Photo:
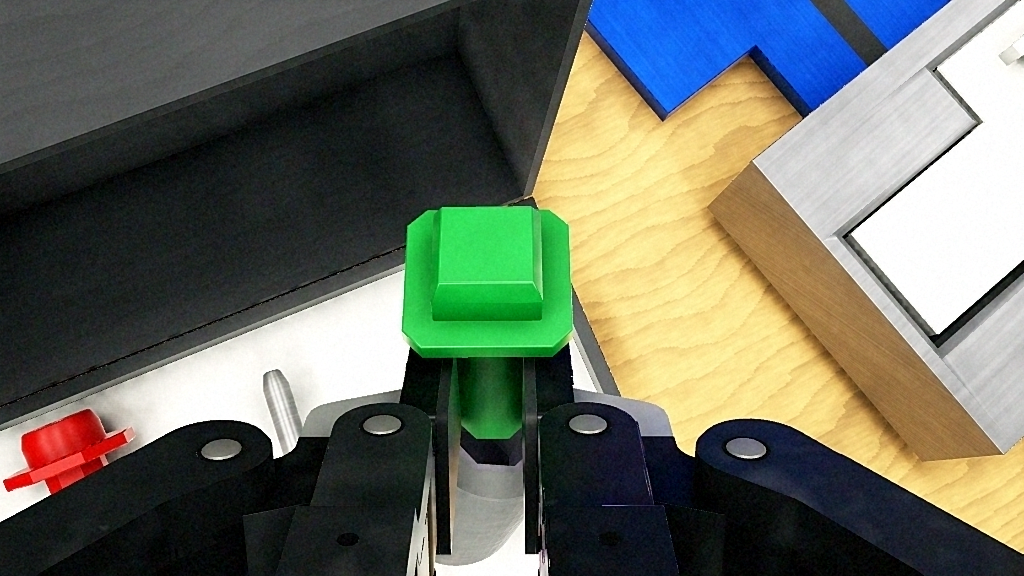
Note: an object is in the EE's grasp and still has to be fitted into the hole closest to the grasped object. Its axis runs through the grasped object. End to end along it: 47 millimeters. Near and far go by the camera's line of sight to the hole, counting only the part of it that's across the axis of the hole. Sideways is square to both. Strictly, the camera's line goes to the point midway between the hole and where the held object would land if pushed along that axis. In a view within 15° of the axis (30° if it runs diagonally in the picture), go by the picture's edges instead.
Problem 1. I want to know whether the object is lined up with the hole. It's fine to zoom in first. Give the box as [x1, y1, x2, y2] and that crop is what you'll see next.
[350, 250, 670, 570]
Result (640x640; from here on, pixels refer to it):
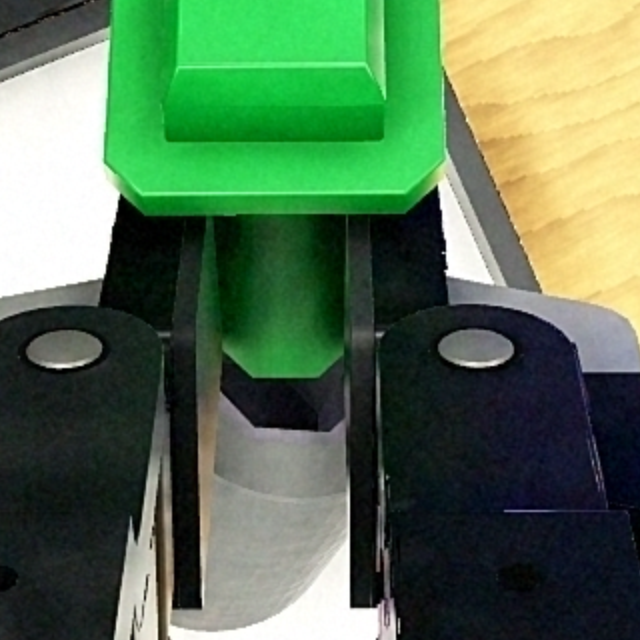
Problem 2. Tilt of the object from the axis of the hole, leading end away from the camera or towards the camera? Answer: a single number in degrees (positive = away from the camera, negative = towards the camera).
0
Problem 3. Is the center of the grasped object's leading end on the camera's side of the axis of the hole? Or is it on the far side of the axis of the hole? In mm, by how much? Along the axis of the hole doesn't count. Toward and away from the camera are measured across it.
3.3 mm to the camera's side
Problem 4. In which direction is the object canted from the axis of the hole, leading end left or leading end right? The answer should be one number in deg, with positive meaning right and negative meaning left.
13
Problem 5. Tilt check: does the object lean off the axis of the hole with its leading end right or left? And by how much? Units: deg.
13° right
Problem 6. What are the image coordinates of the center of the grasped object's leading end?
(286, 308)
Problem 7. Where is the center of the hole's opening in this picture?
(292, 343)
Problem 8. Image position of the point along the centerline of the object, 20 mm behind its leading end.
(280, 188)
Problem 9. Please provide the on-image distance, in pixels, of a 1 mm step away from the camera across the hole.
10.3
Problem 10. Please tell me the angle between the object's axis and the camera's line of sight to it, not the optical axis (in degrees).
27
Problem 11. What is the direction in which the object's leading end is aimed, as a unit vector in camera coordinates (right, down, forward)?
[0.01, 0.55, 0.84]
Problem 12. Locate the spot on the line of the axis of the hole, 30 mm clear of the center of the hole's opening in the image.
(365, 209)
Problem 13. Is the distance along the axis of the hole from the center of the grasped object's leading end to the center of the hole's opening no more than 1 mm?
No
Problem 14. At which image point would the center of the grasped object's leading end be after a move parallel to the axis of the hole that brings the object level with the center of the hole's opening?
(257, 362)
